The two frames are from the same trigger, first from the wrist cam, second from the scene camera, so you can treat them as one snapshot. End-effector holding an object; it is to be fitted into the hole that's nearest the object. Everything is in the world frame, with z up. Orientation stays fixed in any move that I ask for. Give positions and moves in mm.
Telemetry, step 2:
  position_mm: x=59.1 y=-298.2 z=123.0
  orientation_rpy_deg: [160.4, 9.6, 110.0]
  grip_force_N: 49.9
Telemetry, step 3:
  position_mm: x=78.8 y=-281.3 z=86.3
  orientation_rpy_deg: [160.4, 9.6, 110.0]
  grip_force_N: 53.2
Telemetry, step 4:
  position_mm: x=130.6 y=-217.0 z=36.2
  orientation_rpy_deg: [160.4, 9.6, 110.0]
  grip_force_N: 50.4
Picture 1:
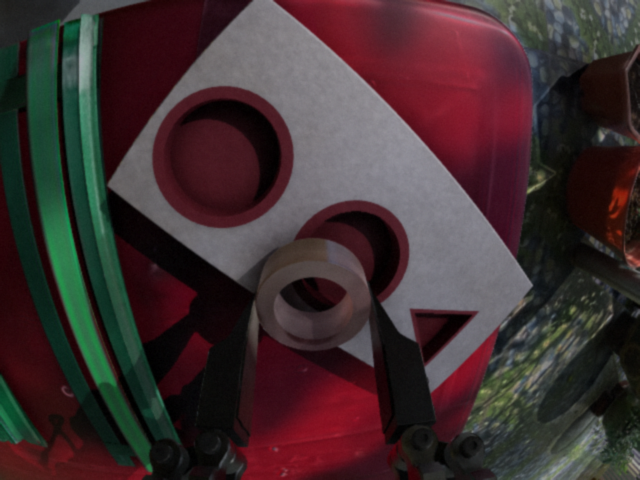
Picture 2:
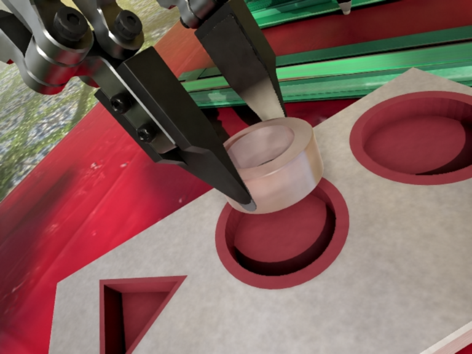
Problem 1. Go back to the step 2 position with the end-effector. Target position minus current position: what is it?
x=-71.5 y=-81.2 z=86.8
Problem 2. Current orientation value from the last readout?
[160.4, 9.6, 110.0]
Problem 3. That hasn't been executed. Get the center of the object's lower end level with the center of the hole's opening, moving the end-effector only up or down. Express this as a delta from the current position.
x=0.0 y=0.0 z=-4.7
